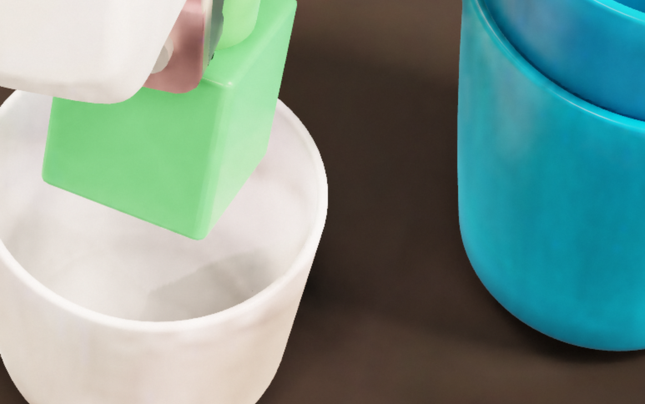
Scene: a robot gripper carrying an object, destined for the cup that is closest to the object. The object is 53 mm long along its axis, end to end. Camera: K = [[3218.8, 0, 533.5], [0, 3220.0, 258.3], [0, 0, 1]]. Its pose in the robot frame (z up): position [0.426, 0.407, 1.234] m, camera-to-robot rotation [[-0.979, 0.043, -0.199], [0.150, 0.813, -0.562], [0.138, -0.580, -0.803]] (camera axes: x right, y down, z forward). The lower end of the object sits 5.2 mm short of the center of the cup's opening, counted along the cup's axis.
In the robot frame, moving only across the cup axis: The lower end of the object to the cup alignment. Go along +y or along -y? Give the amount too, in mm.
0 mm
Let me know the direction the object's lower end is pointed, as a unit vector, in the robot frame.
[0.12, 0.25, -0.96]
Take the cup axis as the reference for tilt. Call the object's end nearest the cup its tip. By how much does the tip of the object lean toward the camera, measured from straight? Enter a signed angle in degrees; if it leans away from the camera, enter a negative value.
15°
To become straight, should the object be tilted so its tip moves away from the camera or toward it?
It should be tilted so its tip moves away from the camera.
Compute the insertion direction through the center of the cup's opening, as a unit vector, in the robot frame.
[0.00, 0.00, -1.00]
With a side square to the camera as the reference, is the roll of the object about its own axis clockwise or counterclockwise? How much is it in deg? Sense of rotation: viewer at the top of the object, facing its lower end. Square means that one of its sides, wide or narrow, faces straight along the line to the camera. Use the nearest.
clockwise, 17°
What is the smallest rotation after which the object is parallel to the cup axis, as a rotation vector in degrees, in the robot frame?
[-14, 7, 0]
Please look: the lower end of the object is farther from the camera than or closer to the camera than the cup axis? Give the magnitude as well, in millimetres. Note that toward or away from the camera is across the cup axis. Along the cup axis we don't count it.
0 mm
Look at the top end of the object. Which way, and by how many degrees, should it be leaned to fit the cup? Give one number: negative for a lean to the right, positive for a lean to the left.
+5°
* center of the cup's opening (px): [151, 184]
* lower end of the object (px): [154, 167]
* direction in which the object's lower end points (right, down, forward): [-0.21, 0.76, 0.61]
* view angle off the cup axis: 37°
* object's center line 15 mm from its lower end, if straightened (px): [158, 115]
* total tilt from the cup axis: 16°
